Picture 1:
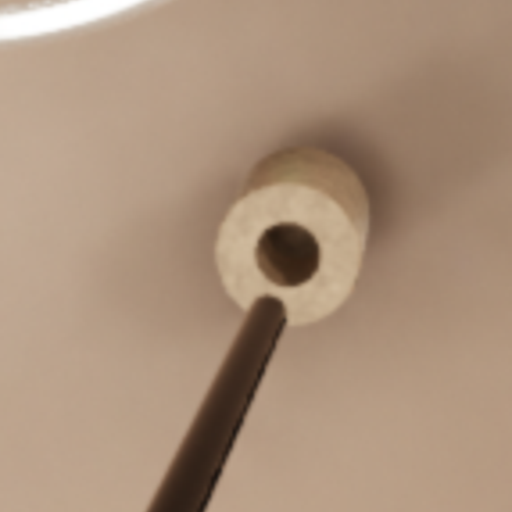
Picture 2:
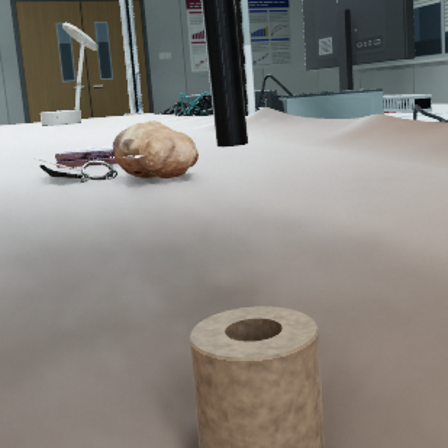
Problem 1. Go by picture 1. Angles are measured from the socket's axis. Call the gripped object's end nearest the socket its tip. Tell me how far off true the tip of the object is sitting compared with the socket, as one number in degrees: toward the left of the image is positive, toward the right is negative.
-2°
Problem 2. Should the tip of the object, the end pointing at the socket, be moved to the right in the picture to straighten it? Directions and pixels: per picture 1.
No
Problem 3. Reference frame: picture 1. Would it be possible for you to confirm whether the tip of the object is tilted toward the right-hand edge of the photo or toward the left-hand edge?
It is tilted toward the right-hand edge.
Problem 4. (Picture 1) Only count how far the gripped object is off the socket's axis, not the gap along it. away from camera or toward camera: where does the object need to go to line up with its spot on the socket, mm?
away from camera, 1.7 mm
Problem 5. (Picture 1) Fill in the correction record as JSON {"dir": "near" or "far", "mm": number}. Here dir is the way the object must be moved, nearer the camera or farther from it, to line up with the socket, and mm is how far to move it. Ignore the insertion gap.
{"dir": "far", "mm": 1.7}
